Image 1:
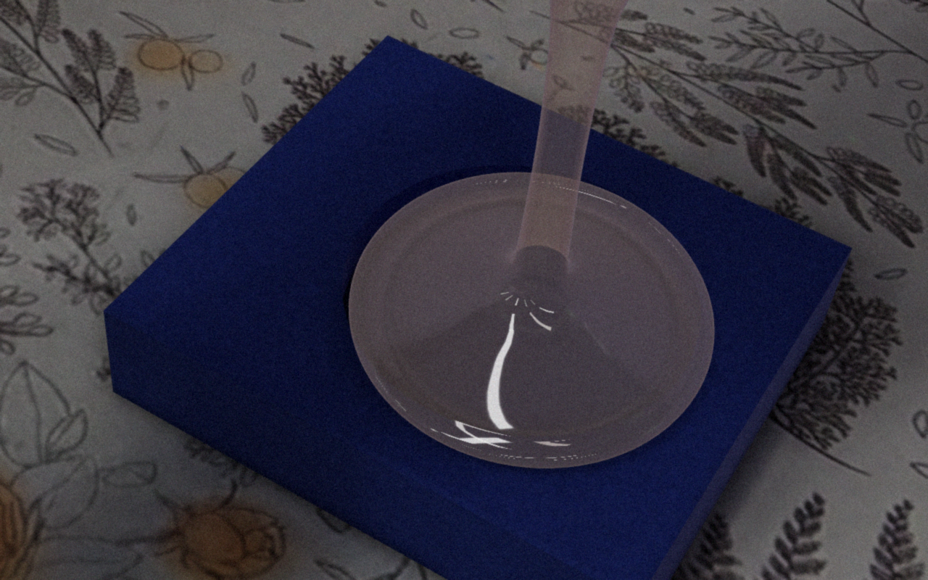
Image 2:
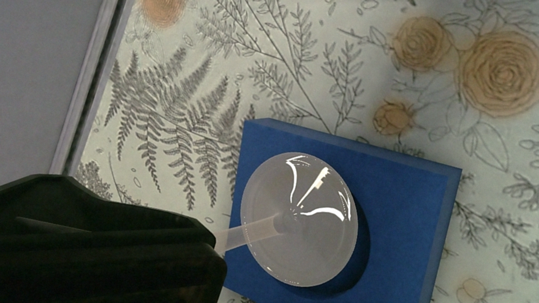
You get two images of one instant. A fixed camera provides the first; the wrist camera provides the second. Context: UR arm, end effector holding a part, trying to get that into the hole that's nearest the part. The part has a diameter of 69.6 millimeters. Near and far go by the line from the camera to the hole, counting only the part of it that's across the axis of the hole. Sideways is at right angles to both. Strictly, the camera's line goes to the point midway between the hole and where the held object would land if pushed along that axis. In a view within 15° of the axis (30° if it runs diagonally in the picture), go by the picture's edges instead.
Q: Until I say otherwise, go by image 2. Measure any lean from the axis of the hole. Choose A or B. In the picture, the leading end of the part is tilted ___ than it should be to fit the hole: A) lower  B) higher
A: A
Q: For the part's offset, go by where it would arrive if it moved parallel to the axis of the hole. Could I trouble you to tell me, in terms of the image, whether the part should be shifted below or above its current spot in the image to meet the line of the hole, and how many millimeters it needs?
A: Below, 9 mm
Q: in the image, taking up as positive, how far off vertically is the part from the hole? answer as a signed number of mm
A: +9 mm
